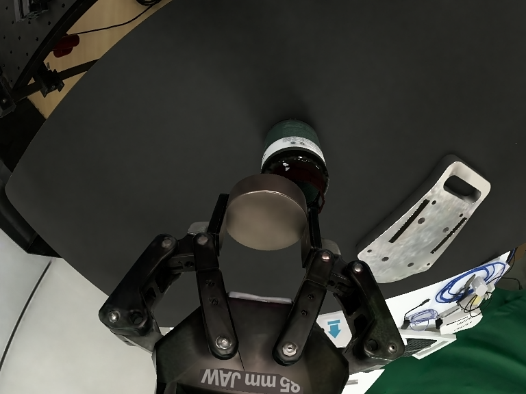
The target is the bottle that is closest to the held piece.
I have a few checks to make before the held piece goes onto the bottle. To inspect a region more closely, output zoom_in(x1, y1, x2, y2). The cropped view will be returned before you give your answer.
zoom_in(170, 100, 350, 280)
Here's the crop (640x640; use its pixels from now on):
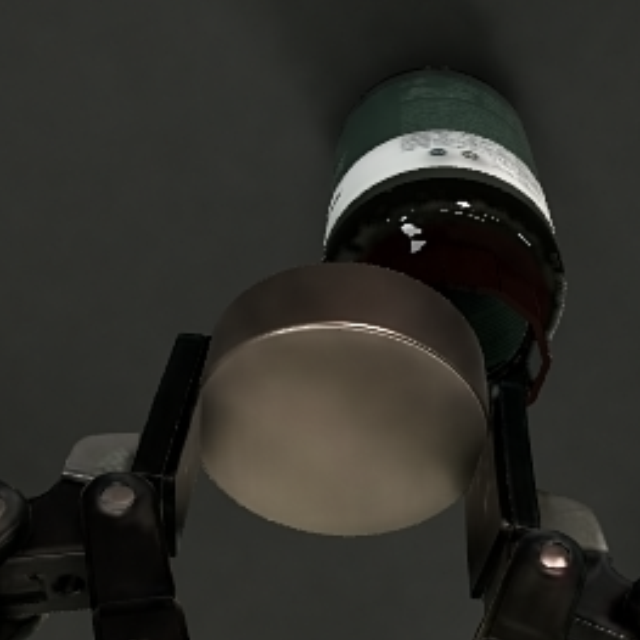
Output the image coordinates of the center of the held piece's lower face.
[344, 377]
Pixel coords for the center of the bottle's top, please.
[447, 366]
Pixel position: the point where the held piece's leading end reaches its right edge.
[484, 378]
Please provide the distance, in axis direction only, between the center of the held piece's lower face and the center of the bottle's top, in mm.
26 mm
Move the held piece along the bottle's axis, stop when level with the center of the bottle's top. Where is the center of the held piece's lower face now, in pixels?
[350, 298]
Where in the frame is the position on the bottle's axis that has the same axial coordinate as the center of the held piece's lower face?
[452, 448]
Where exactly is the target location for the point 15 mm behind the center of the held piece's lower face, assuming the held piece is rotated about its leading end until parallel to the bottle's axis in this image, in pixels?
[340, 431]
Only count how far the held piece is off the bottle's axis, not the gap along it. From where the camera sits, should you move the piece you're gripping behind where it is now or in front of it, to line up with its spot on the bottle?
Behind
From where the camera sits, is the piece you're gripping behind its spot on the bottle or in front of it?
In front
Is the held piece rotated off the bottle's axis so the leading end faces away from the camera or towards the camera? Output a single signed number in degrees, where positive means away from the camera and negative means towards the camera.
-1
